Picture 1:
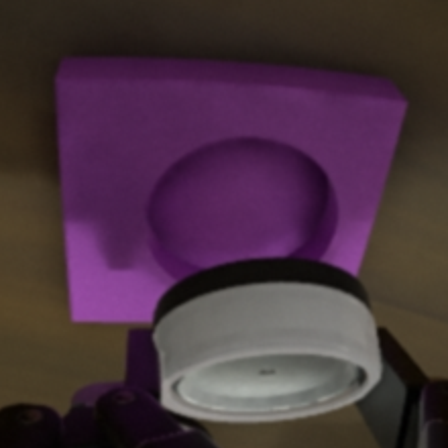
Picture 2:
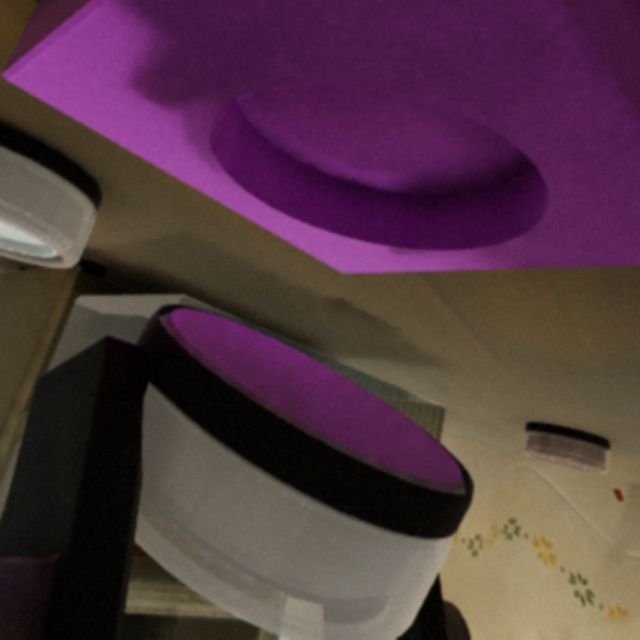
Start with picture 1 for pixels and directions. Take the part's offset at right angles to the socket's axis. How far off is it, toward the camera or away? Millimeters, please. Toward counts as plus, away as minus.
-2.7 mm
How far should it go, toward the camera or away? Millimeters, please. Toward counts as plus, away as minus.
+2.7 mm
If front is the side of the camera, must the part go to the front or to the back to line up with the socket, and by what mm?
To the front, 2.7 mm.
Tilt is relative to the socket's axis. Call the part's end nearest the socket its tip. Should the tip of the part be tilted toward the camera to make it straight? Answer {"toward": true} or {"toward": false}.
{"toward": false}
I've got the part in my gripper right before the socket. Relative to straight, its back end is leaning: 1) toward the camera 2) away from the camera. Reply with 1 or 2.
2
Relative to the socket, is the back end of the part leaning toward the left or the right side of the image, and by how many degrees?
Toward the left side, 4.7 degrees
